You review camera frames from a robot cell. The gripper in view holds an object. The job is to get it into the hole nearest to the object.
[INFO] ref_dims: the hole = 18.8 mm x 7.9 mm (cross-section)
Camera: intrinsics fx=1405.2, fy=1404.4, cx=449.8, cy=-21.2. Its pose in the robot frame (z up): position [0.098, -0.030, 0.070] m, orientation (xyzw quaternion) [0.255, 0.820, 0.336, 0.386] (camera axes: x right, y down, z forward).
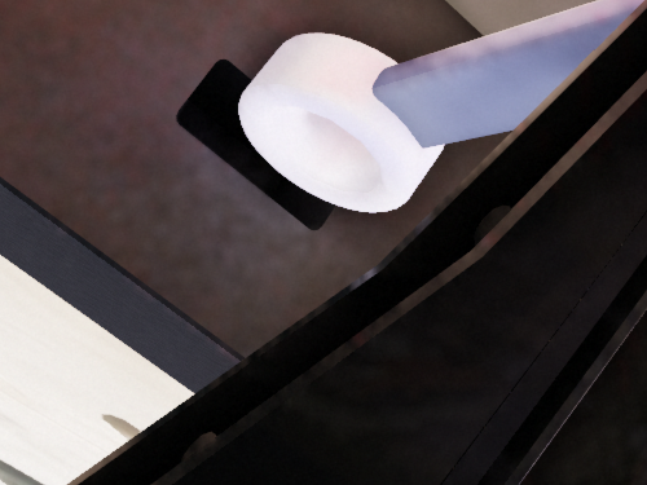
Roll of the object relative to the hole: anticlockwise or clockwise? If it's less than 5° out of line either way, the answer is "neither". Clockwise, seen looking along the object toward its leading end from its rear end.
neither
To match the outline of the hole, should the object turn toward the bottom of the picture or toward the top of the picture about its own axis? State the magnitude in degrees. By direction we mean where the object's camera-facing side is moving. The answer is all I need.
2.2° down
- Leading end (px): (288, 139)
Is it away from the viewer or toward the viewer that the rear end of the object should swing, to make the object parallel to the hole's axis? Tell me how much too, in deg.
4.4° toward
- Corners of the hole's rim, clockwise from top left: (219, 52), (358, 169), (318, 236), (173, 119)
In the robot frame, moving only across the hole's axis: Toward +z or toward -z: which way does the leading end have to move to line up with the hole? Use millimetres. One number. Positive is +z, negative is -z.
0.3
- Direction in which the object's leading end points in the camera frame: [-0.62, 0.23, 0.75]
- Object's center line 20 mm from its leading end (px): (418, 105)
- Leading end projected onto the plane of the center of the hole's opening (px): (269, 142)
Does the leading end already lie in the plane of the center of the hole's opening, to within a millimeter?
No
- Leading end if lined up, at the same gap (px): (288, 143)
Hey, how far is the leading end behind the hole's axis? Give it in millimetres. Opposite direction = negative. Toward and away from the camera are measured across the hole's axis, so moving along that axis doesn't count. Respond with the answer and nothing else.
0.1
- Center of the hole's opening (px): (269, 145)
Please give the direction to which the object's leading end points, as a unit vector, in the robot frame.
[0.99, -0.01, 0.10]
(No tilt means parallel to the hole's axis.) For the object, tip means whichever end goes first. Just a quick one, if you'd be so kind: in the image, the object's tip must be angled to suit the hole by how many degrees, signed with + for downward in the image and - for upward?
-3.8°
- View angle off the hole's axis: 27.9°
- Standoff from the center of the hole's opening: 3.8 mm
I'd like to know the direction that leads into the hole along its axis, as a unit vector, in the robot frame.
[1.00, 0.00, 0.00]
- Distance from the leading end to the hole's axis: 0.3 mm
